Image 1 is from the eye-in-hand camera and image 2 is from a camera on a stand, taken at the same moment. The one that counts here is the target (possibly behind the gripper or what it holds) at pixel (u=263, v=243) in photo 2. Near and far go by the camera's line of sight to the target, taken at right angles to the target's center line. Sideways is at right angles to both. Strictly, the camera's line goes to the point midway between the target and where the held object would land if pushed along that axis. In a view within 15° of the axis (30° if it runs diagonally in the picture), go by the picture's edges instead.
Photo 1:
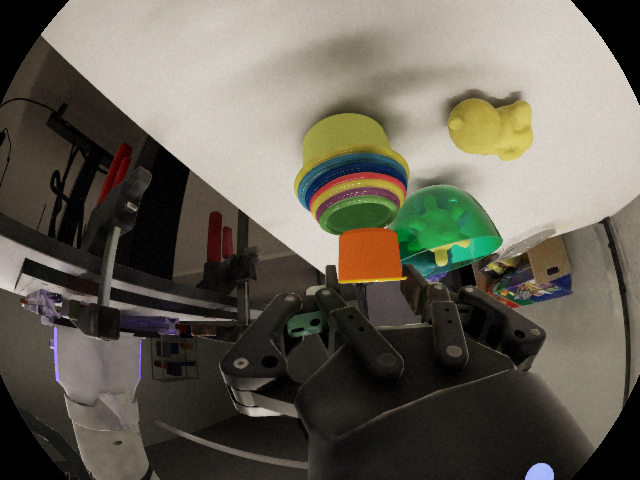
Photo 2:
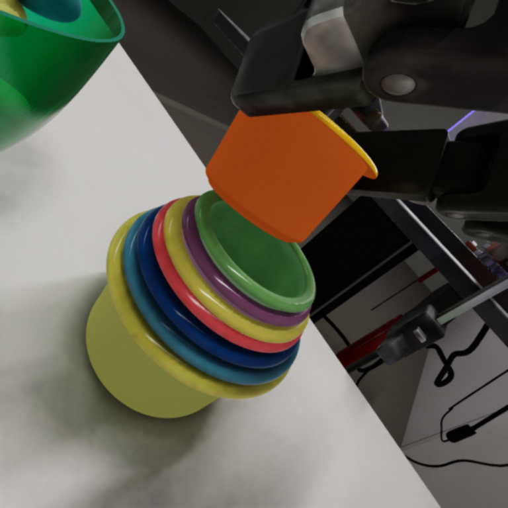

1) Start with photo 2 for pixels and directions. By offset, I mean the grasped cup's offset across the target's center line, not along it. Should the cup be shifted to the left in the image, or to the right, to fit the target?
It should be shifted to the right.
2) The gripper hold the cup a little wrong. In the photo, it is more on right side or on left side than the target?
Left side
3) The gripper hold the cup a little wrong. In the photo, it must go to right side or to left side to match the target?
Right side
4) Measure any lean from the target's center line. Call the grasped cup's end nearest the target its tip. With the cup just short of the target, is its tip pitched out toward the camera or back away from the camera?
Out toward the camera
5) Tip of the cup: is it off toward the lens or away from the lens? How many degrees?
Toward the lens, 11°
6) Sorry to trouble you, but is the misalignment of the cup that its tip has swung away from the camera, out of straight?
No
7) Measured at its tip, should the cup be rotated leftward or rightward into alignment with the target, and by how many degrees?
Leftward, 7°
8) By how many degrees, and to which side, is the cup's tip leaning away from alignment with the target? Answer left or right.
7 degrees, right
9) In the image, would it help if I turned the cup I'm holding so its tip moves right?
No
